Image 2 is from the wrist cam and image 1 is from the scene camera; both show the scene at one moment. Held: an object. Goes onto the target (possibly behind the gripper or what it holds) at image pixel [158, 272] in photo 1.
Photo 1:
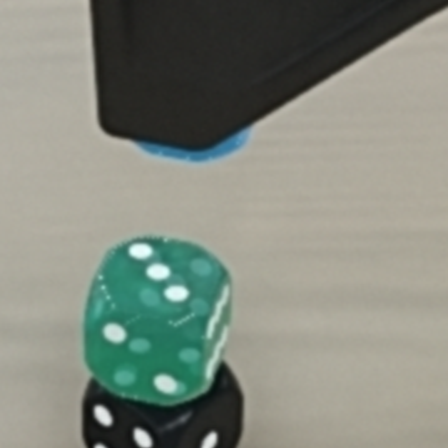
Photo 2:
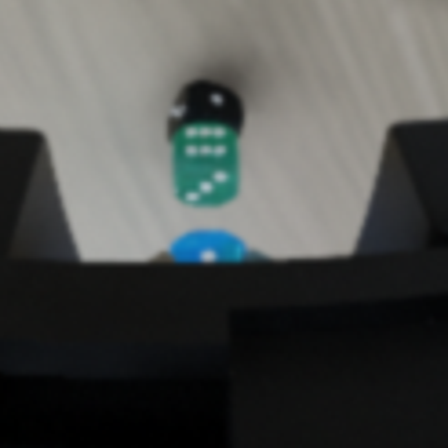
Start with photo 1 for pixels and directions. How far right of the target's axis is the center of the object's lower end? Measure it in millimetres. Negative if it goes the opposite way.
3.3
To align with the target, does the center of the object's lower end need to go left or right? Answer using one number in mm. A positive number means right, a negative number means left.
-3.3
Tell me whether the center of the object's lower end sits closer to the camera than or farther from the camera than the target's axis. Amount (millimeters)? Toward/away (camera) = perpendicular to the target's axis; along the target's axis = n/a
0.7 mm closer
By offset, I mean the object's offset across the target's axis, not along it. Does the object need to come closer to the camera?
No.
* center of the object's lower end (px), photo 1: x=190, y=125
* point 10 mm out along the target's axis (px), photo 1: x=159, y=202
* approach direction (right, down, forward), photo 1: [-0.06, 0.74, 0.67]
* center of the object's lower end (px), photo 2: x=207, y=251
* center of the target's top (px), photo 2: x=206, y=186
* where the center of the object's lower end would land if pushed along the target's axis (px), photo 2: x=205, y=175
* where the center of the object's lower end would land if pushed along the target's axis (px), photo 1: x=188, y=276
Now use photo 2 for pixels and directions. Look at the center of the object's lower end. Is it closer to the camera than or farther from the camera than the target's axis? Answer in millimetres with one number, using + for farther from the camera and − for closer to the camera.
-3.4
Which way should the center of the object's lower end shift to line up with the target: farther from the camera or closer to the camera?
farther
